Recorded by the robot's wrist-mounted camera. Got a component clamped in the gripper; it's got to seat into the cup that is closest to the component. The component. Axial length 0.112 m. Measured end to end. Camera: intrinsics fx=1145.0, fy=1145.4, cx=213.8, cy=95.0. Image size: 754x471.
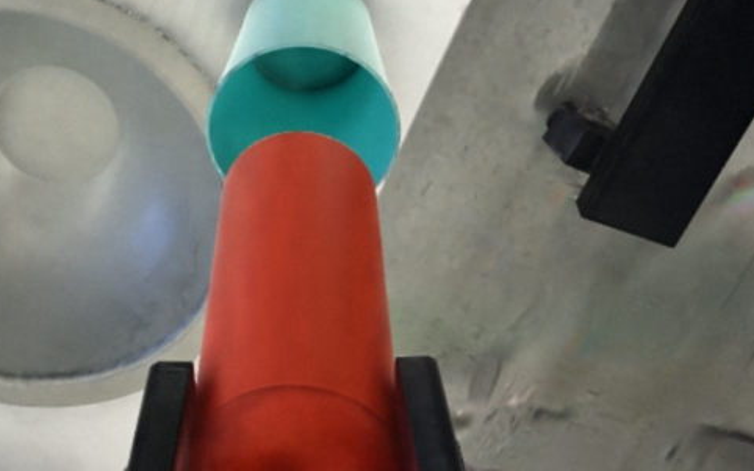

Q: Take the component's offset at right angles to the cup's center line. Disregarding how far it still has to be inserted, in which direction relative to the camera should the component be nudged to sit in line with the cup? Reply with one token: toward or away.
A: away
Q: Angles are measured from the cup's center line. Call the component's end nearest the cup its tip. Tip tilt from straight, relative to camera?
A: 2° toward the camera.
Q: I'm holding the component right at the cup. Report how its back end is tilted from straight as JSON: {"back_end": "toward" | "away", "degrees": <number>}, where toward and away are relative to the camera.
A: {"back_end": "away", "degrees": 2}
